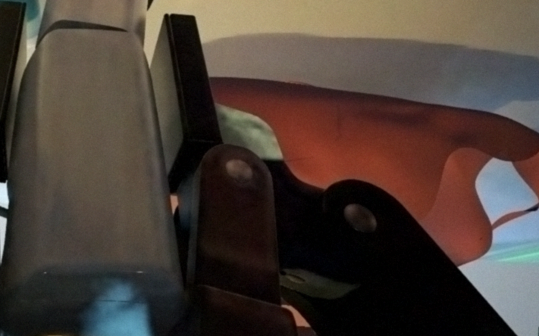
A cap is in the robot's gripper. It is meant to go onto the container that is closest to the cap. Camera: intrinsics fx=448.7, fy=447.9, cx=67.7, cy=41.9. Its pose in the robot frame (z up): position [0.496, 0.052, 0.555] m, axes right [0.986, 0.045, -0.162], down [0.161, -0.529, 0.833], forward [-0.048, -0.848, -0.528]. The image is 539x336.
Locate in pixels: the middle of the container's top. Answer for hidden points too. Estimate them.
[86, 73]
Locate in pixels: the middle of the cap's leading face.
[83, 102]
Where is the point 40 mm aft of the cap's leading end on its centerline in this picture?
[87, 301]
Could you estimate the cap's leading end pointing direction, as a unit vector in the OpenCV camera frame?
[0.01, -0.70, 0.71]
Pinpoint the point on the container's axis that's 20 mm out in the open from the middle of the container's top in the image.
[72, 159]
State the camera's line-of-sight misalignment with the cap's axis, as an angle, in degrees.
52°
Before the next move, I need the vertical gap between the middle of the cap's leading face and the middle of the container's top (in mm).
6.3 mm
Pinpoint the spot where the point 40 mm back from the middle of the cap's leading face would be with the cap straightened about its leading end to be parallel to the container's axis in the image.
[51, 306]
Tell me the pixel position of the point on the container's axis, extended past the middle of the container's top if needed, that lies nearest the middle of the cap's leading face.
[82, 98]
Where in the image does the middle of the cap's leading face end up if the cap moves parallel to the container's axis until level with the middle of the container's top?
[87, 78]
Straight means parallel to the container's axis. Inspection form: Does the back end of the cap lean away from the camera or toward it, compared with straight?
The back end leans 13° toward the camera.
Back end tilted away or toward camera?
toward
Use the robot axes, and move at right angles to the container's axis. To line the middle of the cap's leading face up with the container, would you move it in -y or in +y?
+y
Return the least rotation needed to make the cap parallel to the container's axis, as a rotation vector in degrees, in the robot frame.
[13, -8, 0]
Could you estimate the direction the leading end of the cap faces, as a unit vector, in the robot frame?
[-0.14, -0.23, -0.96]
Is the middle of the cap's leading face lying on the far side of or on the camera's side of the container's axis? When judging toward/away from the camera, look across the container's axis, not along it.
Far side
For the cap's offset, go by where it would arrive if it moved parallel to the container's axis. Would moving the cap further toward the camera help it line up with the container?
Yes
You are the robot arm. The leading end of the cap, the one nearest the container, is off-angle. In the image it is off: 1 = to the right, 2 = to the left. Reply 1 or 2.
2
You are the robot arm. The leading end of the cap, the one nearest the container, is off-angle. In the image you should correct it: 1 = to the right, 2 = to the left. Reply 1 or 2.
1
